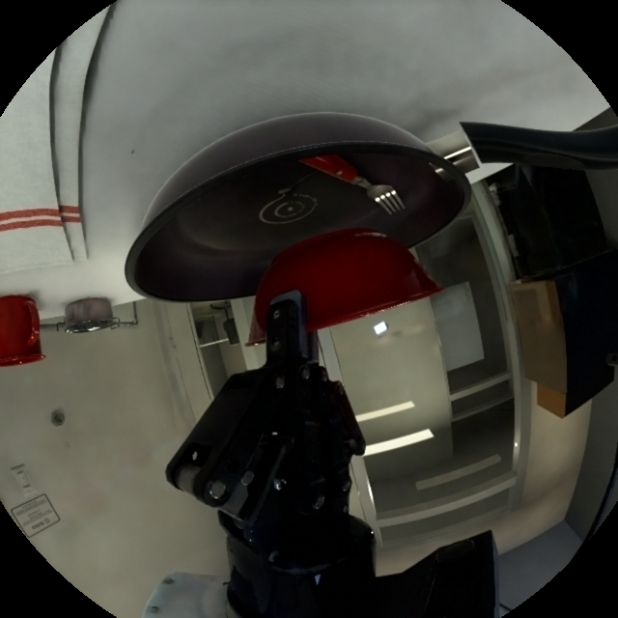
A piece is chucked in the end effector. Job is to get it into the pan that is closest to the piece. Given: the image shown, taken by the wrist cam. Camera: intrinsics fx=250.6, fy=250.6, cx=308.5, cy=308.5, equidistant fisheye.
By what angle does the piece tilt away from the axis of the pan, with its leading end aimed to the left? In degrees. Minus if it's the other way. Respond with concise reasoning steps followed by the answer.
Leading end at [326, 252]
50 mm back along its center line: [343, 310]
If it were straight, that would be at [342, 311]
The difference has a component of 0.9 px to the right
At about 1.25 px/mm, that's 0.9 / 1.25 = 0.7 mm
Its tail end leans asin(0.7 / 50) = 1° that way, so its leading end points to the left
Final answer: 1
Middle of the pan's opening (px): [305, 259]
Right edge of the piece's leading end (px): [379, 238]
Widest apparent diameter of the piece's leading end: 114 px
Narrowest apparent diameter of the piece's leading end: 30 px
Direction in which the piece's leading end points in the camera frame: [-0.27, -0.96, 0.06]
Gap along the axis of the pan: 6.5 mm
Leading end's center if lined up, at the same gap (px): [307, 265]
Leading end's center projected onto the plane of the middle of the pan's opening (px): [324, 244]
